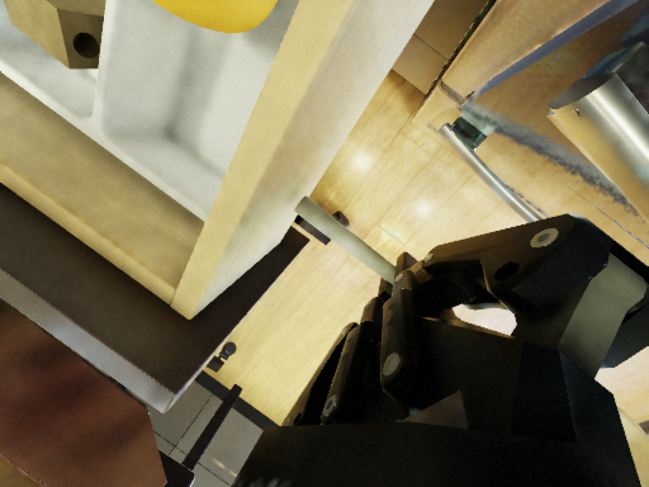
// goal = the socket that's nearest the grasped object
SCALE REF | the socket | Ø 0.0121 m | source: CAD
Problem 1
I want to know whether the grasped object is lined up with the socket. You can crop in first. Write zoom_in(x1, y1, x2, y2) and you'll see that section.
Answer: zoom_in(10, 0, 400, 390)
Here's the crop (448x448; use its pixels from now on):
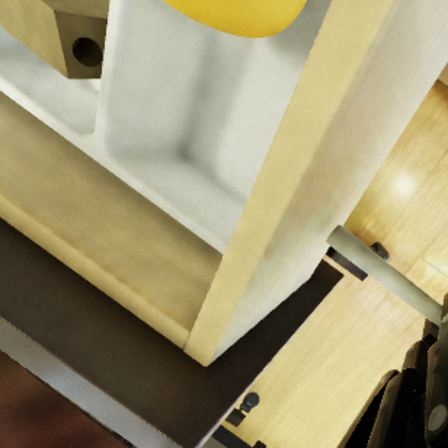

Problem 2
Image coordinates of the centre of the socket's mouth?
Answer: [88, 52]

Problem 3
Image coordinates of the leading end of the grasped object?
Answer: [332, 232]

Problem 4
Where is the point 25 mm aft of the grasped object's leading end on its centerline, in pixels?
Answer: [372, 264]

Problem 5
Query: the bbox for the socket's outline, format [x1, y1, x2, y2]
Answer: [72, 37, 102, 67]

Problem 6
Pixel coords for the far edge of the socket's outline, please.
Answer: [100, 62]

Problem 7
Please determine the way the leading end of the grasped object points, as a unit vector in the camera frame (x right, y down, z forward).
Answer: [-0.79, -0.61, -0.10]

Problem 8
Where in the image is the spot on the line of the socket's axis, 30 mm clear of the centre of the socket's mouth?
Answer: [141, 94]

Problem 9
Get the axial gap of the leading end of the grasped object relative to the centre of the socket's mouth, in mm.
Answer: 137.6 mm

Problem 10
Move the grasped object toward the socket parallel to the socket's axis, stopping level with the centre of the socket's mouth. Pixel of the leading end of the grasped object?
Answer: [97, 47]

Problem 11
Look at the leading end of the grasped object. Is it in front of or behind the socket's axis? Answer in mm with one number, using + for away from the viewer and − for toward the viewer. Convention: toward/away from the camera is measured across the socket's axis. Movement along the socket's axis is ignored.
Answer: 1.8

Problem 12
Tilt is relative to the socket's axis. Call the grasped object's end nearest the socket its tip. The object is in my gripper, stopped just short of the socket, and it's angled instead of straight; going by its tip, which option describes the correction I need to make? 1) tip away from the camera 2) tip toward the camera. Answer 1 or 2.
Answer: 1

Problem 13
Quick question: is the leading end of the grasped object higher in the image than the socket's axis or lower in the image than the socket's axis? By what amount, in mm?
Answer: higher, 4.5 mm

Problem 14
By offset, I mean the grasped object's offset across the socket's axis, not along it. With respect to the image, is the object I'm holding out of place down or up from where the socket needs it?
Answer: up

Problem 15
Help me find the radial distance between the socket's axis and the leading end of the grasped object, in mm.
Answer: 4.9 mm
